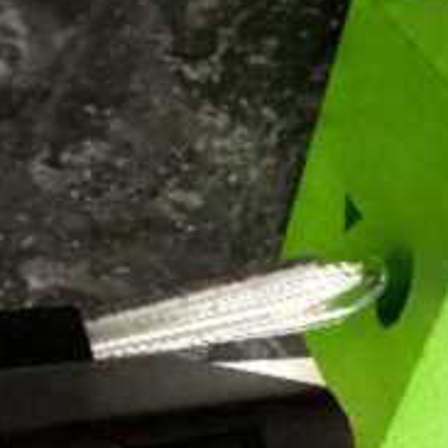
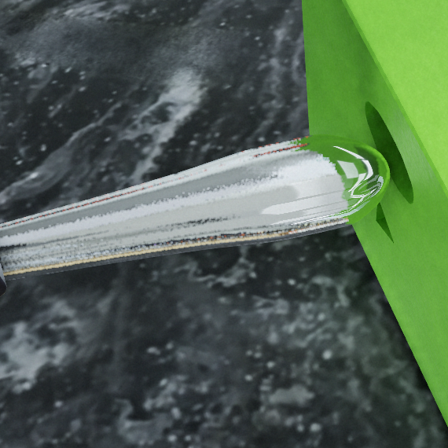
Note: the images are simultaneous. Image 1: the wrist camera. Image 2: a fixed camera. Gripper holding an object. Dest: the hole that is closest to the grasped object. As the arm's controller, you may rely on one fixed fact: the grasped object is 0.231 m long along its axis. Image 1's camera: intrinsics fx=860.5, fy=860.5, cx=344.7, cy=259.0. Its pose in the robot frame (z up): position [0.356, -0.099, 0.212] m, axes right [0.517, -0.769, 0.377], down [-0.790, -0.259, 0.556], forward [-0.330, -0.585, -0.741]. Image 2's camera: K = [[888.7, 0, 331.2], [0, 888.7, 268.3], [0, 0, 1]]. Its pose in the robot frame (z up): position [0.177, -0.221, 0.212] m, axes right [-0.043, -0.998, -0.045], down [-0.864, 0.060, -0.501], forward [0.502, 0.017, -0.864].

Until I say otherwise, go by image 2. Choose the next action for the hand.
Tilt the object's back end 6 degrees toward the bottom of the picture and 9 degrees away from the viewer, pivoting on its leading end. Move the object 2.7 mm toward the top of the picture and 3.4 mm toward the viewer. Then slide it straight in.
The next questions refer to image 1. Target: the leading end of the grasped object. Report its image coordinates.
(384, 277)
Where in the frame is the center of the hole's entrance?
(394, 286)
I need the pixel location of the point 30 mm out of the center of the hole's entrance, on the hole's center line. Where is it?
(278, 290)
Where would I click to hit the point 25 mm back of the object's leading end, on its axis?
(298, 292)
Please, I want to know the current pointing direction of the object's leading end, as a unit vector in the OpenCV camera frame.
[0.81, -0.13, 0.57]
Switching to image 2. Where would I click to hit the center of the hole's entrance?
(388, 151)
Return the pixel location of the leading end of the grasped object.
(386, 166)
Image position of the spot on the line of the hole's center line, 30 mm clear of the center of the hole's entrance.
(250, 201)
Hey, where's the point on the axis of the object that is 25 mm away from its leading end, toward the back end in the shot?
(274, 194)
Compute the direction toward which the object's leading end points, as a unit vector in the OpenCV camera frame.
[0.91, -0.25, 0.31]
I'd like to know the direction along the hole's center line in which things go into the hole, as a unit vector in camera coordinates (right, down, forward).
[0.93, -0.35, 0.15]
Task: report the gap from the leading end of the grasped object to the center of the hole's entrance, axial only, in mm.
0.5
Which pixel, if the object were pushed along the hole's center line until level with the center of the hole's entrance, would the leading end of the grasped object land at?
(389, 165)
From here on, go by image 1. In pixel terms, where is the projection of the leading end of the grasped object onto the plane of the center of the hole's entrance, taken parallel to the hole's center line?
(386, 277)
